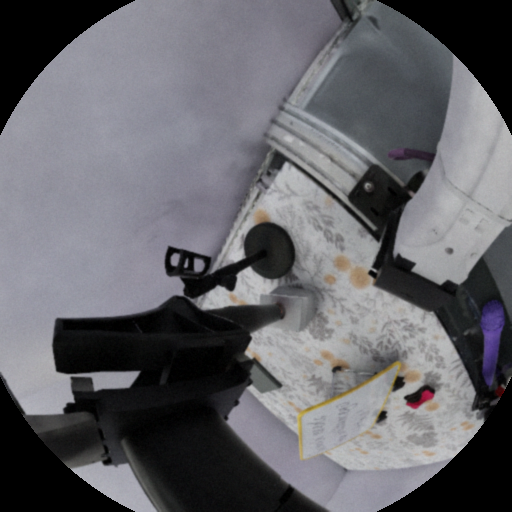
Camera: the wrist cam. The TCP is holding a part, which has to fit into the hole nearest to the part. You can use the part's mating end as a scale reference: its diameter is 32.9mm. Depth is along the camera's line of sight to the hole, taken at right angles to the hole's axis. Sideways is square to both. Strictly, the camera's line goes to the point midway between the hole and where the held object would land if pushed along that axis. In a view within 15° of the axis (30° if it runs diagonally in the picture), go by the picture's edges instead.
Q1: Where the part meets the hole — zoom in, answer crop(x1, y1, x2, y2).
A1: crop(200, 250, 300, 350)
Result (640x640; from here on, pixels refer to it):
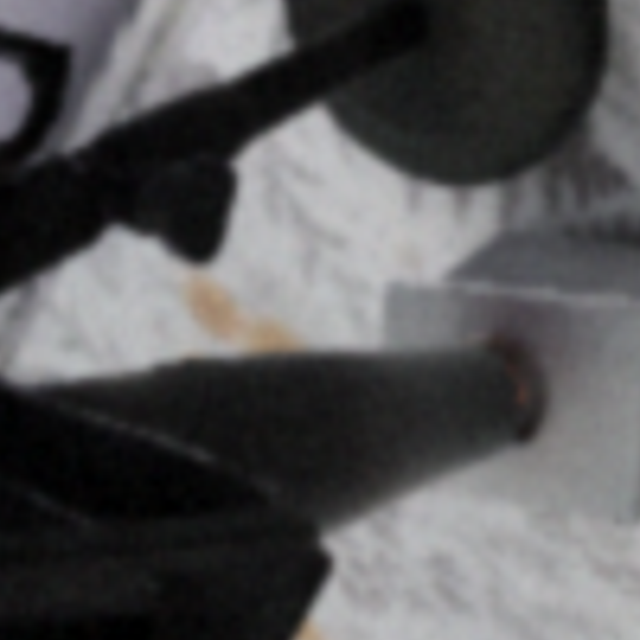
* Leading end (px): (480, 400)
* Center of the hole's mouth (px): (489, 394)
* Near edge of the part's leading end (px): (524, 387)
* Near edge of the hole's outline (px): (545, 378)
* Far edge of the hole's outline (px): (435, 409)
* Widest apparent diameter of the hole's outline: 124 px
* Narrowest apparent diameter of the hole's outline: 114 px
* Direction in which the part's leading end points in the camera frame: [0.51, 0.14, 0.85]
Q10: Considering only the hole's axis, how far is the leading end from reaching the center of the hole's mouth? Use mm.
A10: Hard to tell at this size: roughly 0 to 18 mm. A closer look would settle it.
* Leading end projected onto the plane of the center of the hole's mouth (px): (484, 399)
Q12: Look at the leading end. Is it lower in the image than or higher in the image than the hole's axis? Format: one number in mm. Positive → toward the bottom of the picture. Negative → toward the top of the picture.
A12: 0.8
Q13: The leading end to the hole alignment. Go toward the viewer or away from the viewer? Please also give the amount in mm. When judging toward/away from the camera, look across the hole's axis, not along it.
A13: Toward, 1.8 mm
